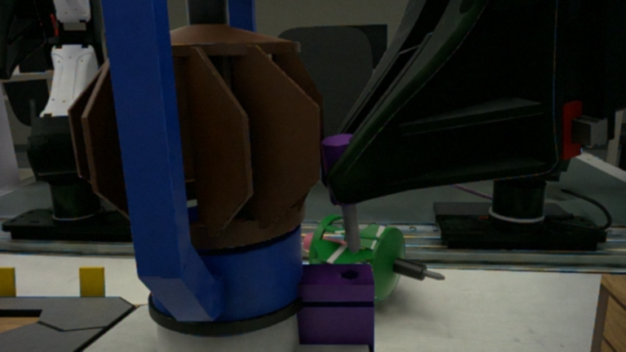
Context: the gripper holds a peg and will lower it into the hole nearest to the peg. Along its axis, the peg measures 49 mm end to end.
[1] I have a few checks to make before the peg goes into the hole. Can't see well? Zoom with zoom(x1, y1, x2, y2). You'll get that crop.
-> zoom(300, 170, 430, 300)
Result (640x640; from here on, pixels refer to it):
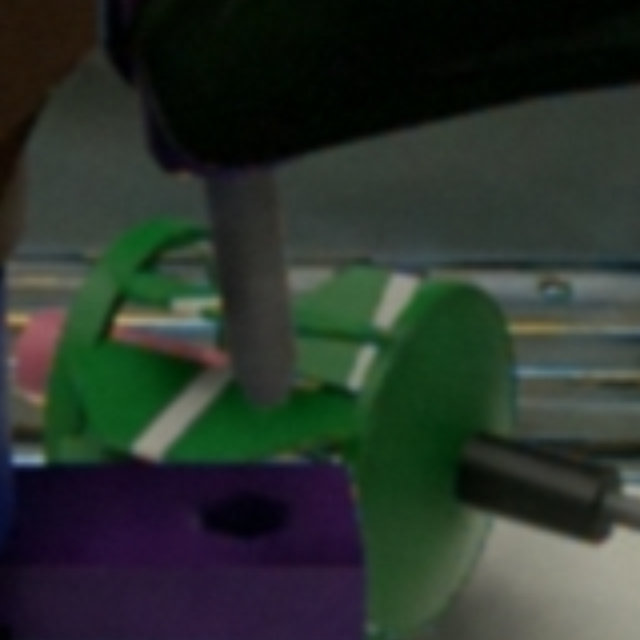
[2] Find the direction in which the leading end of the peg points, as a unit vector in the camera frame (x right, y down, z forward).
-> [0.14, 0.93, 0.34]
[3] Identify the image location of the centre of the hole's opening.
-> (242,511)
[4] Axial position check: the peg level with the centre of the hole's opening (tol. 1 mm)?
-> no
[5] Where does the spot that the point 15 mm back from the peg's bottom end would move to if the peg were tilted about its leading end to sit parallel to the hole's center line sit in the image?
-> (268,233)
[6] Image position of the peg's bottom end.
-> (268,400)
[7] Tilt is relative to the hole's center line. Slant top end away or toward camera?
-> away
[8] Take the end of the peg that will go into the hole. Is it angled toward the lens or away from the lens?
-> Away from the lens
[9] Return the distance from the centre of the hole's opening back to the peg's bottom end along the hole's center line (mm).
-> 11
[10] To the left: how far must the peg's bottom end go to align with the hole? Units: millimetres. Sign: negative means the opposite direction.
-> +2
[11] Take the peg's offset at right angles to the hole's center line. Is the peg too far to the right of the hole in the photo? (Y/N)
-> Y
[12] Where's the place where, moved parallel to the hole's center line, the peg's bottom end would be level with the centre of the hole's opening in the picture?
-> (269,520)
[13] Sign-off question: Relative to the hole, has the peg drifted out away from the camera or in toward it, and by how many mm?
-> In toward the camera, 2 mm
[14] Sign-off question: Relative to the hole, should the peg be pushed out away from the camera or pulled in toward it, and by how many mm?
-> Out away from the camera, 2 mm
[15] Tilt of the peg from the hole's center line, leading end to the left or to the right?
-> right
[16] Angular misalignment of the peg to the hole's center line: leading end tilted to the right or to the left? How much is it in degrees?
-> 6 degrees right
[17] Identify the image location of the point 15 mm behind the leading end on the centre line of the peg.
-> (248,241)
